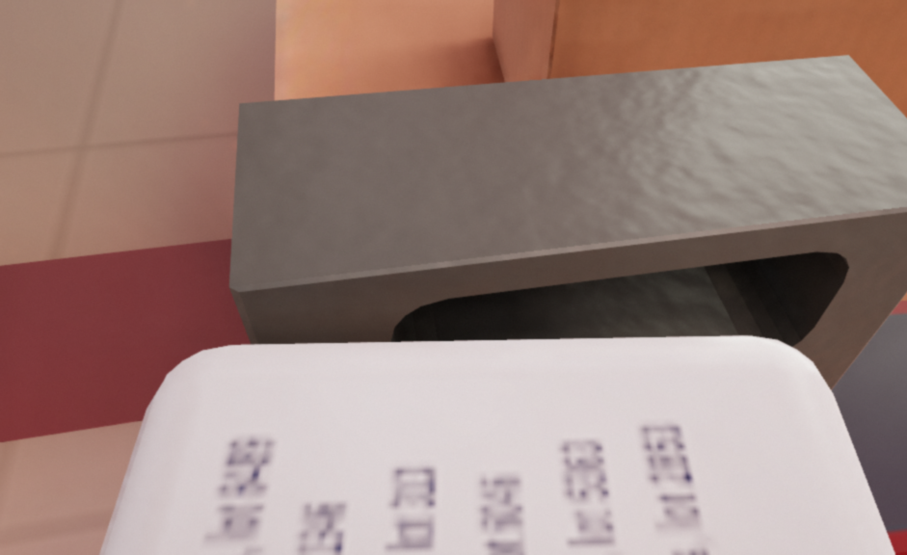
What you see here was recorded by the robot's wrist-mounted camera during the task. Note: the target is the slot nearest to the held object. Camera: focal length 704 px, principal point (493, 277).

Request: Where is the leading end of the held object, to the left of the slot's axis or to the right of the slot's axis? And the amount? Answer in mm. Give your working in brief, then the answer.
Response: Leading end at (491, 379), slot at (621, 334)
Gap along the axis ≈ 15.1 mm
Pushed straight in, it lands at (468, 279)
Its miss has a component of 128.6 px to the left
Scale that way ≈ 7.2 px/mm
Offset = 128.6 / 7.2 = 17.9 mm
Final answer: left, 17.9 mm
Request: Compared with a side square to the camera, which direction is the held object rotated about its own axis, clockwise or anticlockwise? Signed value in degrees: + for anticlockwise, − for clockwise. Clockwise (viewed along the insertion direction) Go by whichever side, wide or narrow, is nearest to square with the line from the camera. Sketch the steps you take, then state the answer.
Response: Across its leading end, its midline runs from (220, 385) to (756, 374)
Square to the camera, that would run from (222, 388) to (758, 371)
So it's rolled about 1° clockwise
Final answer: -1
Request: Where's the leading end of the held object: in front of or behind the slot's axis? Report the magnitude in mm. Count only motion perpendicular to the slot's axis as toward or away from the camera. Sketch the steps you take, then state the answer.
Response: Leading end at (491, 379), slot at (621, 334)
Gap along the axis ≈ 15.1 mm
Pushed straight in, it lands at (468, 279)
Its miss has a component of 97.3 px toward the viewer
Scale that way ≈ 4.15 px/mm
Offset = 97.3 / 4.15 = 23.4 mm
Final answer: in front, 23.4 mm
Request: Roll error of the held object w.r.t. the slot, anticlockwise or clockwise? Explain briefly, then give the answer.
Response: Across its leading end, its midline runs from (220, 385) to (756, 374)
Matched to the slot, that would run from (218, 380) to (754, 379)
So it's rolled about 2° anticlockwise
Final answer: anticlockwise
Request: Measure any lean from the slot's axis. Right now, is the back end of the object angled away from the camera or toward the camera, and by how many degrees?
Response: Toward the camera, 2 degrees
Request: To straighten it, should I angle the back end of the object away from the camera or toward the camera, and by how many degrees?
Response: Away from the camera, 2 degrees
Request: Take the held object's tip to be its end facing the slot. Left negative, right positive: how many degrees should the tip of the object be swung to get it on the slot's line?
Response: -9°
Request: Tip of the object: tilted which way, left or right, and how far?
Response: 9° to the right
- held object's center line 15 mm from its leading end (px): (495, 509)
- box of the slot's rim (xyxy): [390, 252, 848, 408]
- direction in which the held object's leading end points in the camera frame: [-0.03, -0.77, 0.64]
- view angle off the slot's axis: 59°
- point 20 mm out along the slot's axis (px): (668, 455)
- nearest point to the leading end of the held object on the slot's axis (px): (655, 422)
